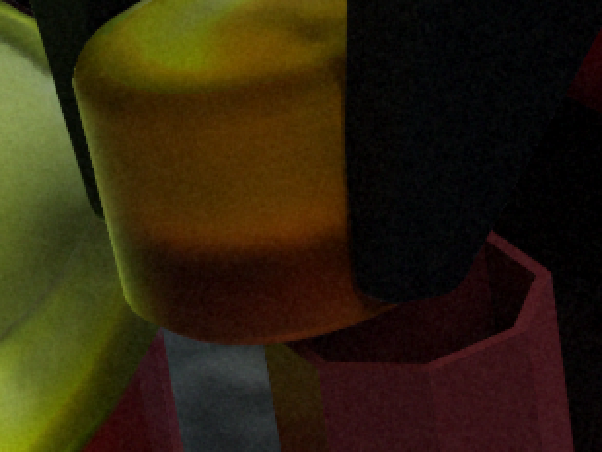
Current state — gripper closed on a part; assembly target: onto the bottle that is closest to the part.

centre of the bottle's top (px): [406, 298]
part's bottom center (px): [296, 270]
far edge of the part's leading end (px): [288, 199]
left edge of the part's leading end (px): [132, 304]
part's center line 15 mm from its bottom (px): [266, 134]
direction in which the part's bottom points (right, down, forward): [0.19, 0.86, 0.48]
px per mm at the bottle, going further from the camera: 5.1
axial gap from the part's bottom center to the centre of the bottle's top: 2.2 mm
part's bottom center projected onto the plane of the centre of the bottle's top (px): [299, 289]
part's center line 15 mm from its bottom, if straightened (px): [276, 137]
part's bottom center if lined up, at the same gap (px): [403, 279]
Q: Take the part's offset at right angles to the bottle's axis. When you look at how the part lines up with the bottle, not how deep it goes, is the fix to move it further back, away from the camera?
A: No
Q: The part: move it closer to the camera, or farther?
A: Closer
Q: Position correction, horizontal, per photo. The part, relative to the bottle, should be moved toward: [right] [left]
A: Right
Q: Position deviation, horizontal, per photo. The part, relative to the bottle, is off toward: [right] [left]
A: Left
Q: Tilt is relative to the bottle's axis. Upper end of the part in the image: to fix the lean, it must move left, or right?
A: right
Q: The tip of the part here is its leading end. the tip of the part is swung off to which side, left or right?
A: right
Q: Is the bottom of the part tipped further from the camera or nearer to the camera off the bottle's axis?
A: nearer
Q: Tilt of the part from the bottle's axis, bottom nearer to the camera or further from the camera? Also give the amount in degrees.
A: 3.7° nearer
